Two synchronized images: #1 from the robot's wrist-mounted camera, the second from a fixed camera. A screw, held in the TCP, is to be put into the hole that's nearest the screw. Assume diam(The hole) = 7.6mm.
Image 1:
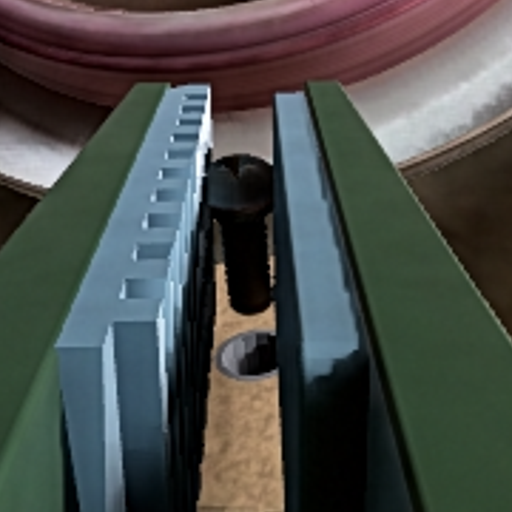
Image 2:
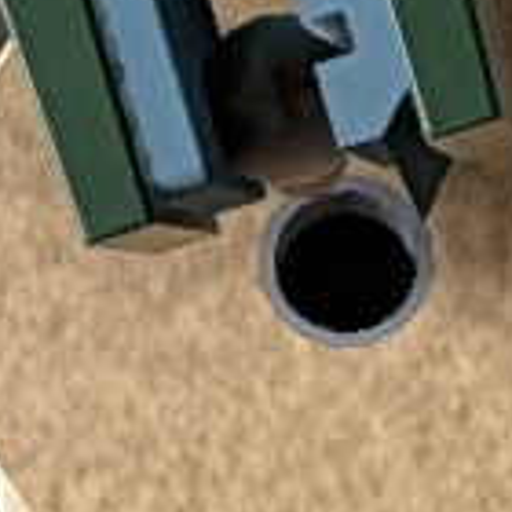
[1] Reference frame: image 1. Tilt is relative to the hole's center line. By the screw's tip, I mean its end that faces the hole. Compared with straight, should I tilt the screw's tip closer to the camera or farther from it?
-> Closer to the camera.
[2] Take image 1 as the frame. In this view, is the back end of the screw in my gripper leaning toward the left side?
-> No
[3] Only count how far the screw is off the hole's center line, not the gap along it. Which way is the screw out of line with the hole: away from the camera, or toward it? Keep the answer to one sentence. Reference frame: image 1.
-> It is out of line toward the camera.
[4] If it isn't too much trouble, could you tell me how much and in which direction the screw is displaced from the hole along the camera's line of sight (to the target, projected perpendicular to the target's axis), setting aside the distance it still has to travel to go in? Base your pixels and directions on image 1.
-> 4.8 mm toward the camera
